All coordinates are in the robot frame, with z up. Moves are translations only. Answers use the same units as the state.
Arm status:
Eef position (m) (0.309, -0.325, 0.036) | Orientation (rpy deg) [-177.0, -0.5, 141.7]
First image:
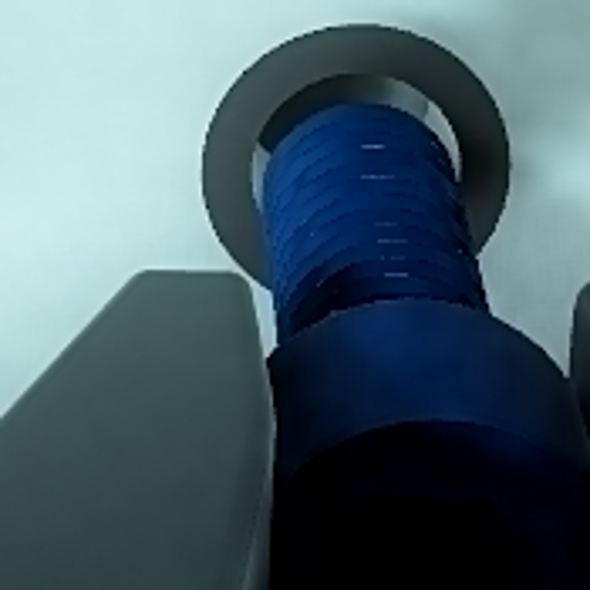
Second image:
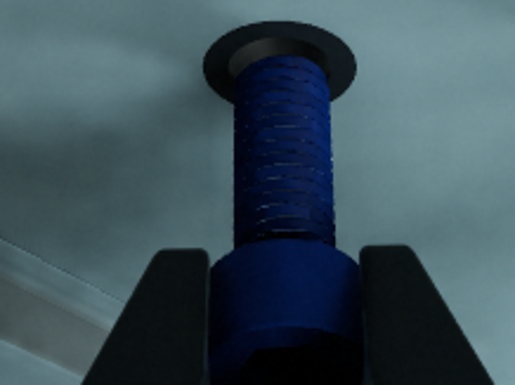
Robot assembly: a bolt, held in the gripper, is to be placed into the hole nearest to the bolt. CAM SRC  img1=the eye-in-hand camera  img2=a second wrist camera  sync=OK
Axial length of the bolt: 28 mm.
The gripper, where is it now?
(0.309, -0.325, 0.036)
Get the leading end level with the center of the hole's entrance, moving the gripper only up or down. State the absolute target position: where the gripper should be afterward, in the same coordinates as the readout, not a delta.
(0.309, -0.325, 0.034)
